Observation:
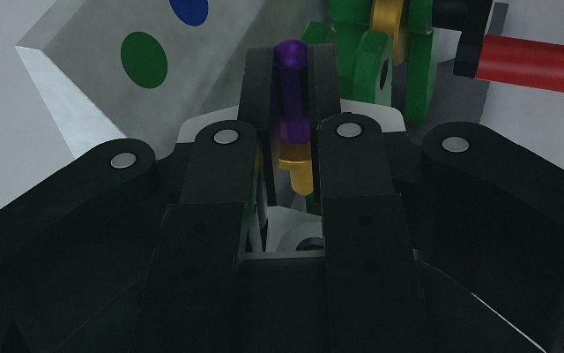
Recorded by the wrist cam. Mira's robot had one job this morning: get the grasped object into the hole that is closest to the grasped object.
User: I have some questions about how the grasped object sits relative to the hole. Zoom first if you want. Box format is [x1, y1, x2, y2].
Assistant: [200, 110, 400, 310]
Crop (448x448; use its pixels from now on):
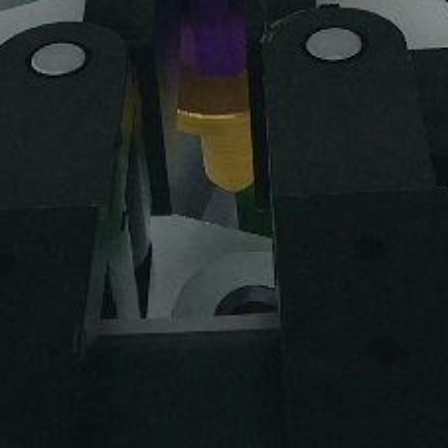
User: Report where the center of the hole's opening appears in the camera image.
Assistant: (254, 319)
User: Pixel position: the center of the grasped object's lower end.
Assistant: (234, 177)
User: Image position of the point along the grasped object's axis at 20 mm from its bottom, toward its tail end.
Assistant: (225, 84)
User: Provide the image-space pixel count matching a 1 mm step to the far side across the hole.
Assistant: 5.6
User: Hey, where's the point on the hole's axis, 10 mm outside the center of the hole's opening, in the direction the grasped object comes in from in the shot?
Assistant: (250, 282)
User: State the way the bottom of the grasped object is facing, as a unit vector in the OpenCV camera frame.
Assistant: [0.09, 0.61, 0.78]
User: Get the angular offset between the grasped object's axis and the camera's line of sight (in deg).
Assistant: 37
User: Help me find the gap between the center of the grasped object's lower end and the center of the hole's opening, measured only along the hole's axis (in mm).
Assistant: 30.3
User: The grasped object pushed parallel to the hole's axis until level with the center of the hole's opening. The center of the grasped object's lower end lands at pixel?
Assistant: (248, 297)
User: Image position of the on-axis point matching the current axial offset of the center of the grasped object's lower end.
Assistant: (240, 200)
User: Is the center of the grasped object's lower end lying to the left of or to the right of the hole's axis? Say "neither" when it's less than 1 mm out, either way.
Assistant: neither
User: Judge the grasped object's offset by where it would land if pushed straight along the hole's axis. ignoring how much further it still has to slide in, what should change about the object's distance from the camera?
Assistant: make it closer
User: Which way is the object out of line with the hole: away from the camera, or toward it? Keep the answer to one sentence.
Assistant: It is out of line away from the camera.
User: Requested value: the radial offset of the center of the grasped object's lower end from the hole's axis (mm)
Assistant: 4.1
